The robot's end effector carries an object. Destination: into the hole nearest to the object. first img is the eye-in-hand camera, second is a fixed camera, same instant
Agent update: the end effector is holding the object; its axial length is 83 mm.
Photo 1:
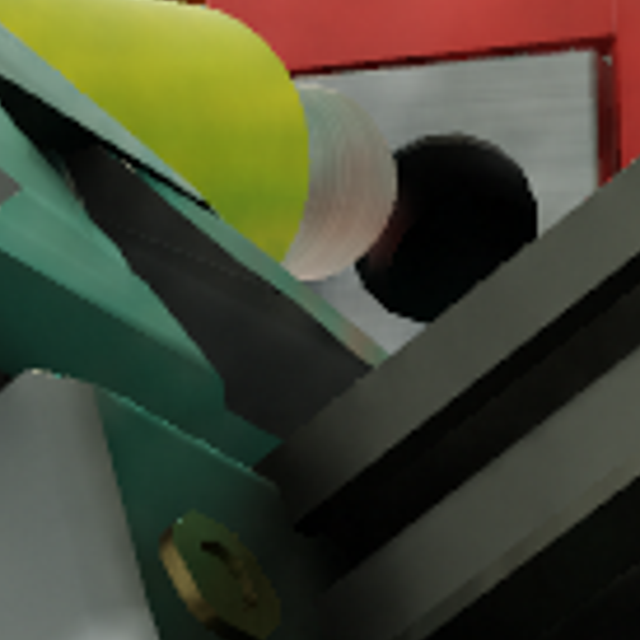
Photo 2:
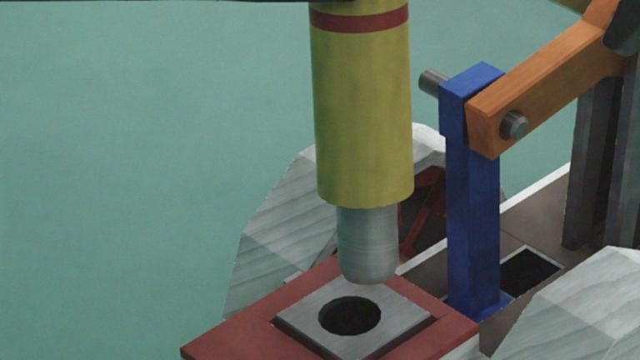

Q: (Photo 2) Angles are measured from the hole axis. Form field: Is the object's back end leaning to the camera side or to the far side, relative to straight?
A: The back end leans 14° to the far side.
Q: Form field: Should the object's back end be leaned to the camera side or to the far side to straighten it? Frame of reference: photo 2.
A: The back end should be leaned 14° to the camera side.
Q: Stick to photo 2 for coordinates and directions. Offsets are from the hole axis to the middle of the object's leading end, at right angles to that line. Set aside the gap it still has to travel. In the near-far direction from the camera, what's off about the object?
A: It's too far from the camera.
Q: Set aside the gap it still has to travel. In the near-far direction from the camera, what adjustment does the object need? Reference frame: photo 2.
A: Move it nearer the camera.
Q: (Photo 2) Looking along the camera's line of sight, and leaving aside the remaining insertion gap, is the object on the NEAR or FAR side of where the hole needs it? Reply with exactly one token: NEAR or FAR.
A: FAR
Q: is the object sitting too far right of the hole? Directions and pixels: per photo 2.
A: yes
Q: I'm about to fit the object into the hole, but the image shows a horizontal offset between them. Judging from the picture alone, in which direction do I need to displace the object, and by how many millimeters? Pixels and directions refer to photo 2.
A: Left, 5.0 mm.
